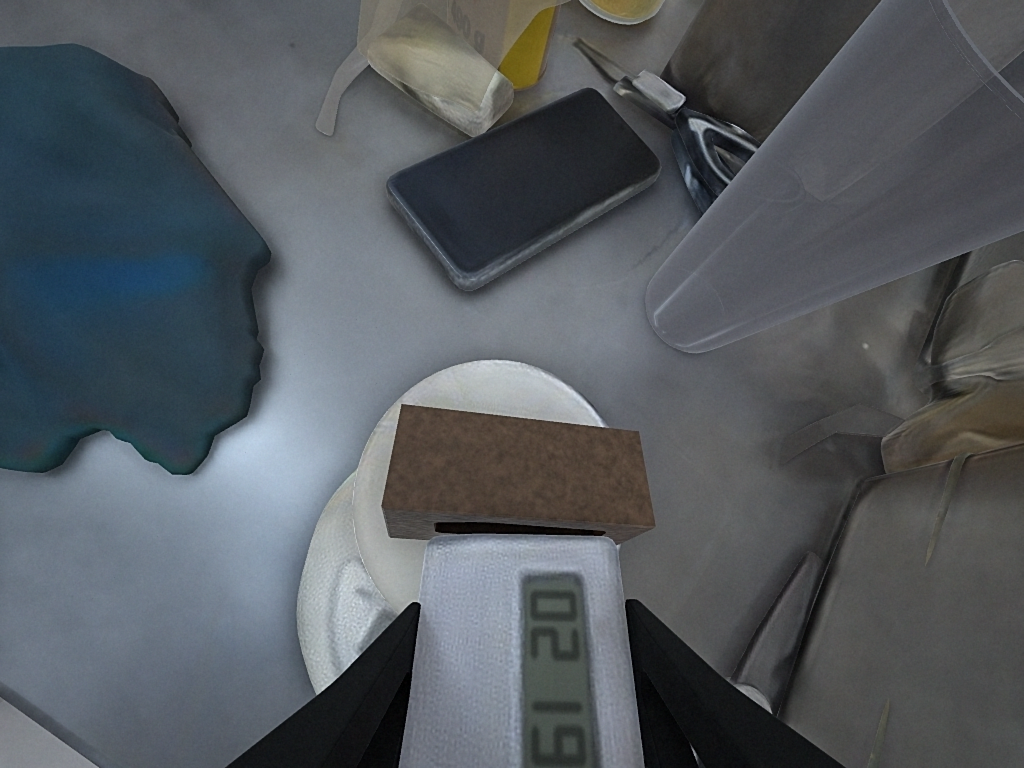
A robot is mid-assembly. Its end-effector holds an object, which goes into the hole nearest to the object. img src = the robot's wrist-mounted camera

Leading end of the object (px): (521, 539)
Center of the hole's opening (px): (520, 531)
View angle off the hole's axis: 77°
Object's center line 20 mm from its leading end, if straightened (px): (521, 620)
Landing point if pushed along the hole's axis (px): (521, 523)
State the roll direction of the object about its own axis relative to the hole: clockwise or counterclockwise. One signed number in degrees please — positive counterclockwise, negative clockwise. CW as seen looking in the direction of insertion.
12
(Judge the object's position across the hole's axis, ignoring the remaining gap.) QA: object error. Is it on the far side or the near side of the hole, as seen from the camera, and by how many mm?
Near side, 10.9 mm
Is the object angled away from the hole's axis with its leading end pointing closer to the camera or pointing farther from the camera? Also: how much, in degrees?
0°
